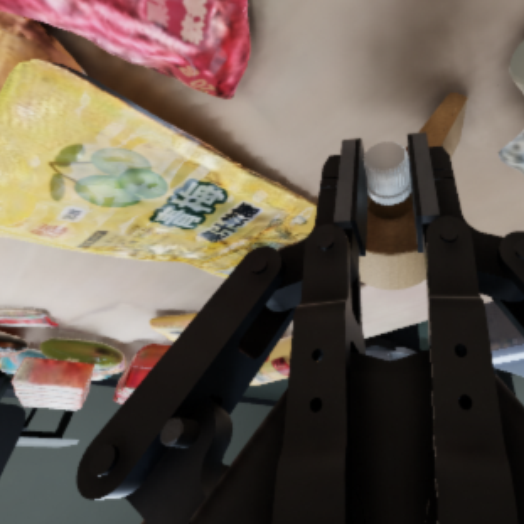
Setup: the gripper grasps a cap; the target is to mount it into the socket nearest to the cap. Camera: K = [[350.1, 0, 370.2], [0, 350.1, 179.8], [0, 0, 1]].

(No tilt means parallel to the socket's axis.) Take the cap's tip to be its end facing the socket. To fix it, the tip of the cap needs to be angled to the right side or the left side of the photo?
It needs to be angled to the left side.

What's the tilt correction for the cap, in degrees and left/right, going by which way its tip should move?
4° left

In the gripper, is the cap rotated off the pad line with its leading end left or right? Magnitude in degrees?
0°

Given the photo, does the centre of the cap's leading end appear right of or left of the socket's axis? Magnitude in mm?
Right, 0.1 mm

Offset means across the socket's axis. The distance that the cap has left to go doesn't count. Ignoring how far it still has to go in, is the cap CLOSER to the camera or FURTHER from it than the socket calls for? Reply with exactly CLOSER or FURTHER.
CLOSER

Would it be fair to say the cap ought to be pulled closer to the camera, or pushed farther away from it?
pushed
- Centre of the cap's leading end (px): (389,187)
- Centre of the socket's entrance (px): (390,198)
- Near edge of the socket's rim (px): (390,219)
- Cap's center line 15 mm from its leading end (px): (386,161)
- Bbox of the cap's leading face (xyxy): [367, 170, 413, 206]
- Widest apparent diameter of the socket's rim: 50 px
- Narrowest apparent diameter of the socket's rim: 40 px
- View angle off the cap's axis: 40°
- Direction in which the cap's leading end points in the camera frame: [0.12, 0.66, 0.74]
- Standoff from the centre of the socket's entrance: 15.3 mm
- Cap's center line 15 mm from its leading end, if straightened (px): (389,161)
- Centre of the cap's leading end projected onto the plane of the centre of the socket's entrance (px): (390,210)
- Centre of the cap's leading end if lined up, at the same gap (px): (389,175)
